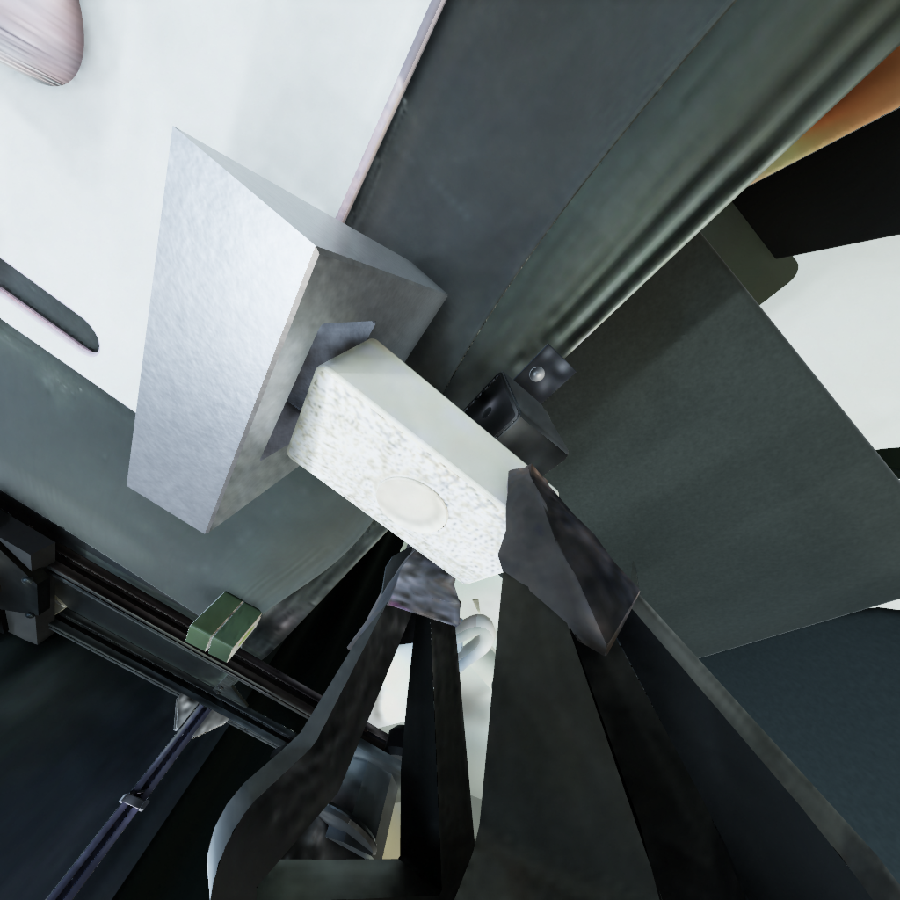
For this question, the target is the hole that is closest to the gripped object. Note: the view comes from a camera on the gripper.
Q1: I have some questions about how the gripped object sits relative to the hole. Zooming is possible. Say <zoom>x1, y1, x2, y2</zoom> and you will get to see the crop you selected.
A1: <zoom>120, 220, 530, 630</zoom>
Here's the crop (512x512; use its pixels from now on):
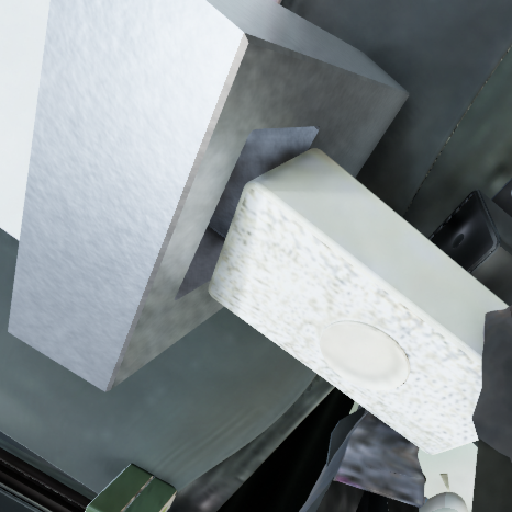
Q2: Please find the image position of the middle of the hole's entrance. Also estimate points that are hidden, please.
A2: (249, 211)
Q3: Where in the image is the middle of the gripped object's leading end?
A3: (256, 220)
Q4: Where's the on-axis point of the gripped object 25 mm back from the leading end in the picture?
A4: (350, 291)
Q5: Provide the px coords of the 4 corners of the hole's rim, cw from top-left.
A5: (251, 129), (321, 126), (248, 257), (172, 302)
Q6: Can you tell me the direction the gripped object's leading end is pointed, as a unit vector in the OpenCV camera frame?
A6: [-0.77, -0.61, -0.17]
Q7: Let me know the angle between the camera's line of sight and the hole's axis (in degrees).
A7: 71°
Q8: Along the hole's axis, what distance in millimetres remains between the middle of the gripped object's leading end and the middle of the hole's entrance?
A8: 1.4 mm
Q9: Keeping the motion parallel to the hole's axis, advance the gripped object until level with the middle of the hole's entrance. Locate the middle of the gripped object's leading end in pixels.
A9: (251, 216)
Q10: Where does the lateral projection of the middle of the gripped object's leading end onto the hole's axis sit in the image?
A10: (255, 215)
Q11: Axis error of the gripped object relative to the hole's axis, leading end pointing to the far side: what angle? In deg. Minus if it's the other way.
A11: -1
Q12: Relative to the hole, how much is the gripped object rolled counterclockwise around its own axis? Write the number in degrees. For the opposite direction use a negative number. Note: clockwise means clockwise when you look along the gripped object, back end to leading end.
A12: 13
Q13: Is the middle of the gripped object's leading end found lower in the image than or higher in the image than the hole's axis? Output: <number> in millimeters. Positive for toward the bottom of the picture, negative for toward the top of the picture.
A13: 0.6
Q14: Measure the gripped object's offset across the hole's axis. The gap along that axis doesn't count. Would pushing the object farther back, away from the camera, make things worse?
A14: Yes
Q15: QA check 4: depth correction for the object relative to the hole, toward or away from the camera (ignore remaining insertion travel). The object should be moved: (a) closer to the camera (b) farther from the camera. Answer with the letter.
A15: a
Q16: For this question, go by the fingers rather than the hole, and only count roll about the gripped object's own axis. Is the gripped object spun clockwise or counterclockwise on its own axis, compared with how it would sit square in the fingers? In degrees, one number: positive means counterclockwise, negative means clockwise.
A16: 1
